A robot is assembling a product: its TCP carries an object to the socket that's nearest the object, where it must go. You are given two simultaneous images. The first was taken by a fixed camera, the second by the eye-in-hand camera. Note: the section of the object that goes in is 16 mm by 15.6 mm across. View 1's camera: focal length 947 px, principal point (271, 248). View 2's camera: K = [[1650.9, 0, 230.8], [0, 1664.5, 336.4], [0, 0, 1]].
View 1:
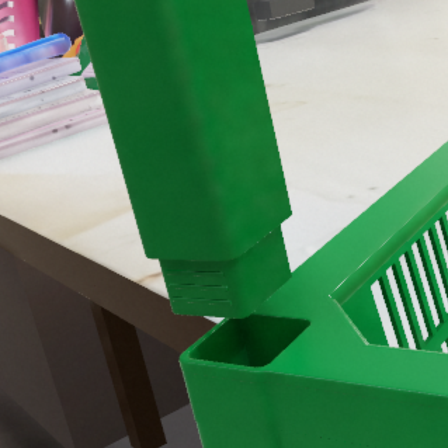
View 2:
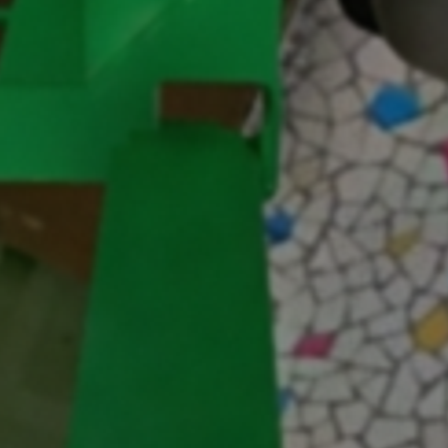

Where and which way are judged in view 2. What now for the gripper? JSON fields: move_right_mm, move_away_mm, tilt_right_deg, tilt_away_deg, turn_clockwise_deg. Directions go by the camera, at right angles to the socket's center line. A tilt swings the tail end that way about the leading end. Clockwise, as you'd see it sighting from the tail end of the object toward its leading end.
{"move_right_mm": 3.3, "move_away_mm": -4.5, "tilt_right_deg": 0, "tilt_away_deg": -1, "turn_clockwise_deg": 1}
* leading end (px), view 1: (231, 296)
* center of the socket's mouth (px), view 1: (249, 339)
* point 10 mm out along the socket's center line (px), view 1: (237, 286)
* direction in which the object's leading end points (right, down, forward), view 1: [0.21, 0.91, 0.35]
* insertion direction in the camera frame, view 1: [0.19, 0.91, 0.36]
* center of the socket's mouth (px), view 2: (212, 138)
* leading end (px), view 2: (187, 183)
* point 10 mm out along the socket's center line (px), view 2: (212, 162)
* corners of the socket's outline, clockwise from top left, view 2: (154, 79), (272, 83), (267, 194), (153, 191)
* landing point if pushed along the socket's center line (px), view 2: (187, 168)
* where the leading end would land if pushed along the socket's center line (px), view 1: (238, 327)
